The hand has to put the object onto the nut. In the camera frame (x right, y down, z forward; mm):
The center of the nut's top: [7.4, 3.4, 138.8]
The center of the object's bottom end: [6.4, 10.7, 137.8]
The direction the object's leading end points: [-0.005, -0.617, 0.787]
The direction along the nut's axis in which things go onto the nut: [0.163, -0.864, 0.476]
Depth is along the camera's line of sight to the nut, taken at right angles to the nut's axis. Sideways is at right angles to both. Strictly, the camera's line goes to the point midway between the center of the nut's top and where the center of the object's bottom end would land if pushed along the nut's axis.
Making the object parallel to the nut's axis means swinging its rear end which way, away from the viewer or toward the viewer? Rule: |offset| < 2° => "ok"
Away

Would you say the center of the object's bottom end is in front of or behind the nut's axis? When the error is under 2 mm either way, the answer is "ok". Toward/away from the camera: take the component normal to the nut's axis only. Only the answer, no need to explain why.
Behind

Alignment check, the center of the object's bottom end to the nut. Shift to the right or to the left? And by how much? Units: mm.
0.2 mm left

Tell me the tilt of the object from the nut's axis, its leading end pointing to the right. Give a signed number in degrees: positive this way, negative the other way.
-8
